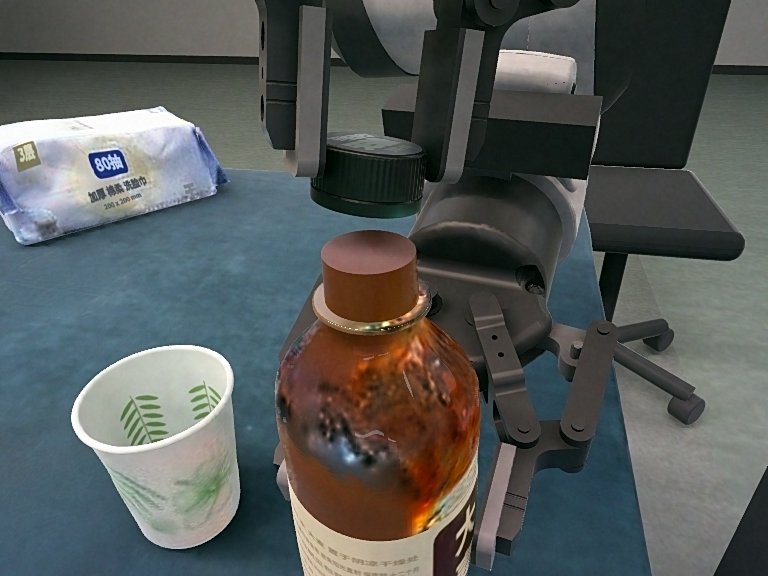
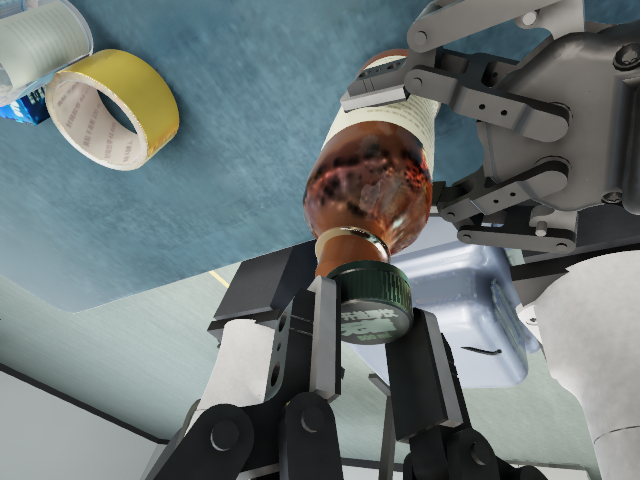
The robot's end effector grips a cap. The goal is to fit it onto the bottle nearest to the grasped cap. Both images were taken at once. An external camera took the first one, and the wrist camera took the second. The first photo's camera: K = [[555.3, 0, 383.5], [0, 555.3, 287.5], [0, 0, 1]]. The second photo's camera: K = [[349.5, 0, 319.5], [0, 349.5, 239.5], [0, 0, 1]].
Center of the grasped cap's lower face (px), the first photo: (365, 201)
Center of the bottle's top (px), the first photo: (368, 250)
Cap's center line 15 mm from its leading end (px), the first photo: (372, 146)
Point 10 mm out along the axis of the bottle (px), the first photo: (367, 215)
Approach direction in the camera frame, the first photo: [0.02, 0.86, 0.52]
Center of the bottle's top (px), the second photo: (345, 281)
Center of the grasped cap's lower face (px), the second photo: (365, 286)
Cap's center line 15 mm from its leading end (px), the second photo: (367, 323)
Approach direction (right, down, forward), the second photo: [0.23, -0.71, 0.67]
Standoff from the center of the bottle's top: 8.3 mm
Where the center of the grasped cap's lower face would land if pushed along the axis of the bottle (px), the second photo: (369, 269)
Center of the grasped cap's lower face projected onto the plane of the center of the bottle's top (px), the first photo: (366, 228)
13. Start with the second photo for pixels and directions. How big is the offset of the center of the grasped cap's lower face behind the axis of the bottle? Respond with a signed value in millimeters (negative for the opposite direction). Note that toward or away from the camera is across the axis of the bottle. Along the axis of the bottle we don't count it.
-10.8
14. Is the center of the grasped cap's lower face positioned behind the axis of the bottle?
No
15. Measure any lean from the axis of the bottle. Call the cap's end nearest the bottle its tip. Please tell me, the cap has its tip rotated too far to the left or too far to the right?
Too far to the left.
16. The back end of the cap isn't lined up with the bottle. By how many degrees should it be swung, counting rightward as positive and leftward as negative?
-10°
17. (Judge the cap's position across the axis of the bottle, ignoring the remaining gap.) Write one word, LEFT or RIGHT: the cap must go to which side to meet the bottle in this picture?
LEFT
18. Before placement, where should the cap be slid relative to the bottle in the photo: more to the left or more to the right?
It should be slid more to the left.
